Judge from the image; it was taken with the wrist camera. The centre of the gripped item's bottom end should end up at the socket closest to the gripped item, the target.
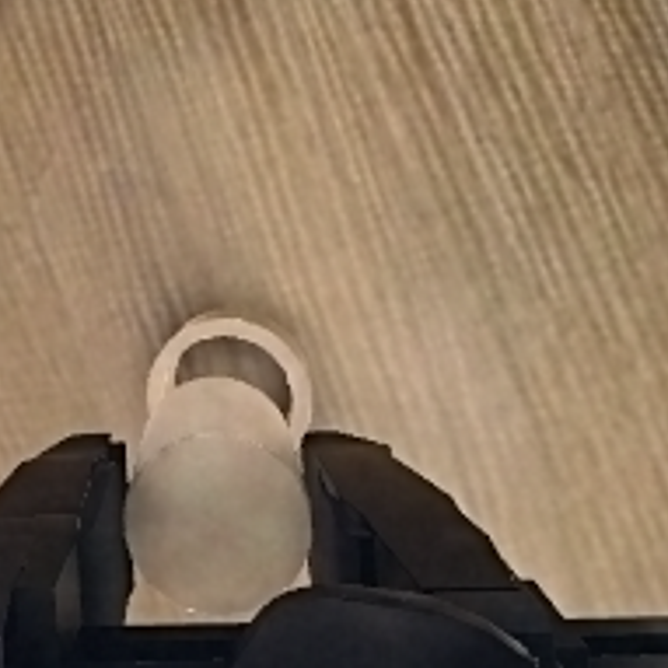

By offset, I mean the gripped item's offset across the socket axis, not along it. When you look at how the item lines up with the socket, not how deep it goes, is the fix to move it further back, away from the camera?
Yes
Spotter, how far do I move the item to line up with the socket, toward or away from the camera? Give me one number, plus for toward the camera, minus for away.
-2.3 mm
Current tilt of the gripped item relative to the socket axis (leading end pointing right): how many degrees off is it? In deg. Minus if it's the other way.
-7.3
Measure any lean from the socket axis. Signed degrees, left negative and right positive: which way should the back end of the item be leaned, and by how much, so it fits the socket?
-7.3°
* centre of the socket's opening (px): (227, 400)
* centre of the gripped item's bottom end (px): (216, 449)
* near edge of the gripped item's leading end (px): (241, 380)
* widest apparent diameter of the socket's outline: 132 px
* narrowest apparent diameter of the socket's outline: 124 px
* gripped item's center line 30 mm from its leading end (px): (217, 525)
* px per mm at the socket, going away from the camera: 3.9
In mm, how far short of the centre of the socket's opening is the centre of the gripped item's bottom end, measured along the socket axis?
Unclear from this far: probably 22 to 40 mm. A closer look would help.
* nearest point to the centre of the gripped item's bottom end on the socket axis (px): (205, 457)
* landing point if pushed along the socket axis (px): (235, 394)
